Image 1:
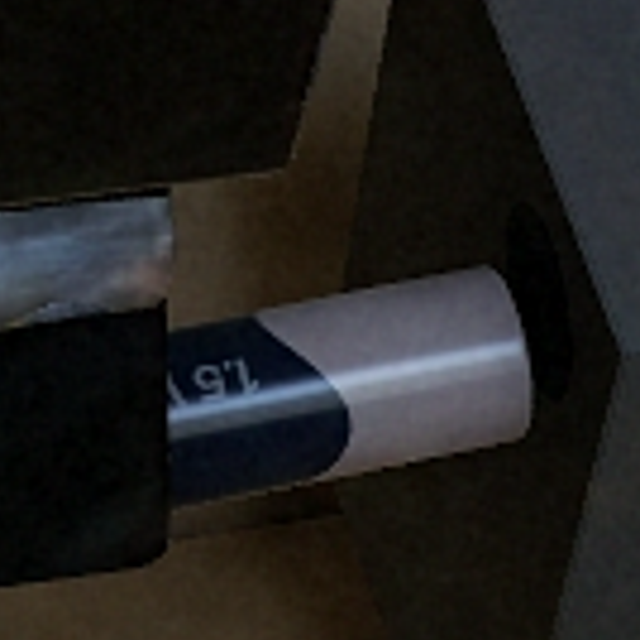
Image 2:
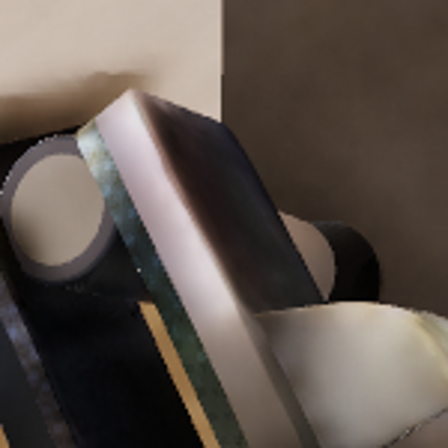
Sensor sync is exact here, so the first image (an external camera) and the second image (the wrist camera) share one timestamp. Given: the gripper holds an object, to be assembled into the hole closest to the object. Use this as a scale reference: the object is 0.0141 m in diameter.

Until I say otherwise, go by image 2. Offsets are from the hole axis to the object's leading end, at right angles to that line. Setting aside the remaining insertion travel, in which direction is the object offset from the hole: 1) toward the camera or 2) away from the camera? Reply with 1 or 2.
2
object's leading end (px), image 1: [520, 348]
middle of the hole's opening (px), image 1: [537, 301]
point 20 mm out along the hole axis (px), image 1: [300, 345]
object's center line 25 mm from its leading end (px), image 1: [221, 409]
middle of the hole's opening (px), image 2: [322, 282]
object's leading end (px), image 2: [290, 273]
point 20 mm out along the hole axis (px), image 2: [253, 266]
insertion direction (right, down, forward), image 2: [0.41, 0.13, 0.90]
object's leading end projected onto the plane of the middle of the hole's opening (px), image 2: [298, 275]
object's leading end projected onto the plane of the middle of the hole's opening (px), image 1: [549, 343]
